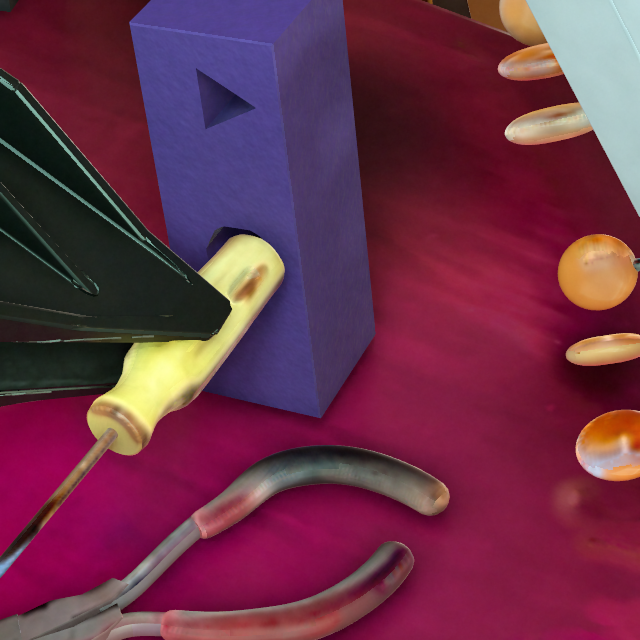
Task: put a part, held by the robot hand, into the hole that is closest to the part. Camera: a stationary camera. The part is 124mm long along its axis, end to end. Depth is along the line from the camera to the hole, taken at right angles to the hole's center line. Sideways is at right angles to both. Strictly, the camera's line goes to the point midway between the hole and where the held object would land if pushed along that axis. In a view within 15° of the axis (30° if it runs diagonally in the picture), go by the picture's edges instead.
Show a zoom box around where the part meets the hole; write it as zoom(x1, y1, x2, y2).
zoom(40, 150, 360, 470)
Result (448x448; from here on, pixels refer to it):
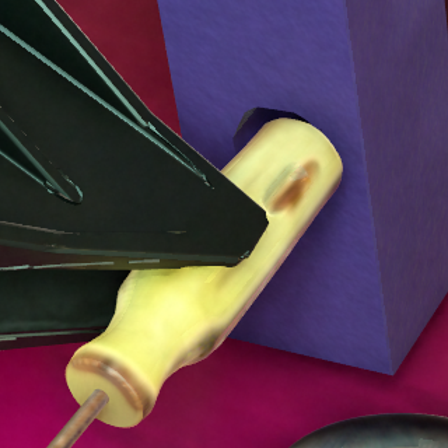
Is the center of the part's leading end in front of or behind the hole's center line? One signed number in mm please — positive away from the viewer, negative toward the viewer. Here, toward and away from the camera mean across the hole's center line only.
-5
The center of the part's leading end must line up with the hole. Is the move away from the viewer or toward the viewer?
Away
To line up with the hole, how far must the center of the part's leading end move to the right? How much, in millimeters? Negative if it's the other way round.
-3
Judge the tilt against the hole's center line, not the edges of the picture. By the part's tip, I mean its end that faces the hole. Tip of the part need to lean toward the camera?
No
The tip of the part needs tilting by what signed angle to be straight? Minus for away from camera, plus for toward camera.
-5°
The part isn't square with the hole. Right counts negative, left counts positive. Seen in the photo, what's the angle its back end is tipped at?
2°
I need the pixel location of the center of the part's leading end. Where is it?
(304, 152)
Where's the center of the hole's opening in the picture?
(284, 153)
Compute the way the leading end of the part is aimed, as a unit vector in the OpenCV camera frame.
[0.48, -0.62, 0.62]
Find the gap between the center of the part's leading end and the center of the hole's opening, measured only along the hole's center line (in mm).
2
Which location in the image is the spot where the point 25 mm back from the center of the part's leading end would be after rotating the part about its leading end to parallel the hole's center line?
(241, 235)
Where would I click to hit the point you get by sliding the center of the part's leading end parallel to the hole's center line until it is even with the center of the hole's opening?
(308, 147)
